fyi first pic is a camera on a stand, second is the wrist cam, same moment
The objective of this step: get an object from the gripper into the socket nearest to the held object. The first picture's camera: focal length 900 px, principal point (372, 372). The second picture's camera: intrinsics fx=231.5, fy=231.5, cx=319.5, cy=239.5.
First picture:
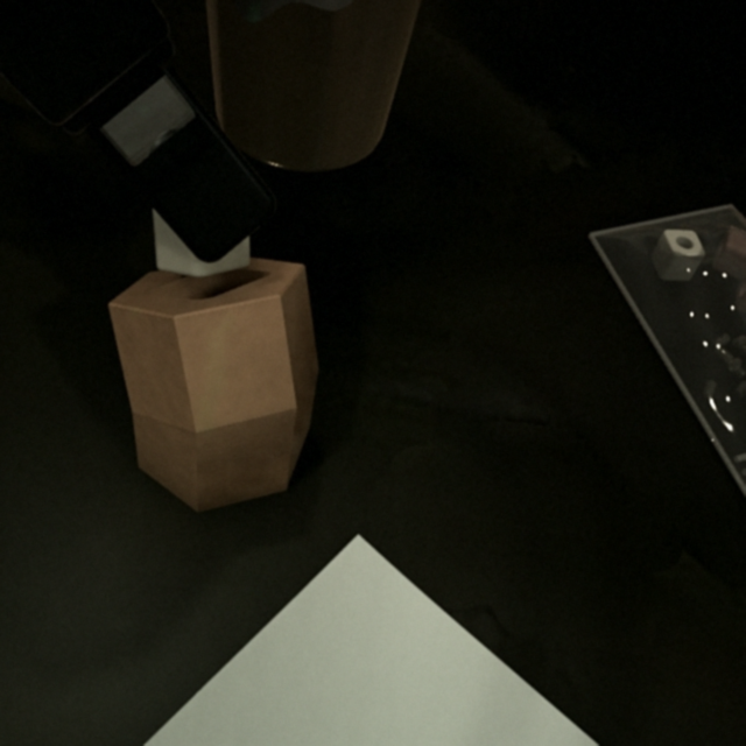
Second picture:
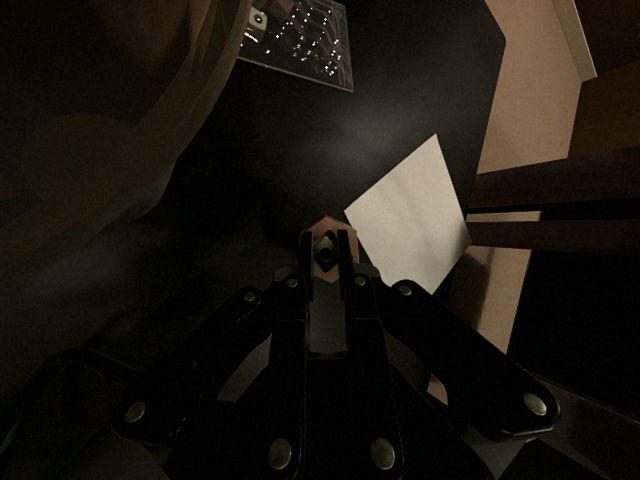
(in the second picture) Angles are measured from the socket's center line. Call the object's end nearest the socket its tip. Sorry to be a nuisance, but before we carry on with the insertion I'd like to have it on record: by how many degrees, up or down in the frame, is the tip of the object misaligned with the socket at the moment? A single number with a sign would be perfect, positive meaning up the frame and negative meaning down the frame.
-7°
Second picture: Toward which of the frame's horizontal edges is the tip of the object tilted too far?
Toward the bottom edge
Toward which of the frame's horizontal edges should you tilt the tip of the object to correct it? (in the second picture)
Toward the top edge
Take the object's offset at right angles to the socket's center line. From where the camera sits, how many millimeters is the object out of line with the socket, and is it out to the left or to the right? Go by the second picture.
2.0 mm, to the left
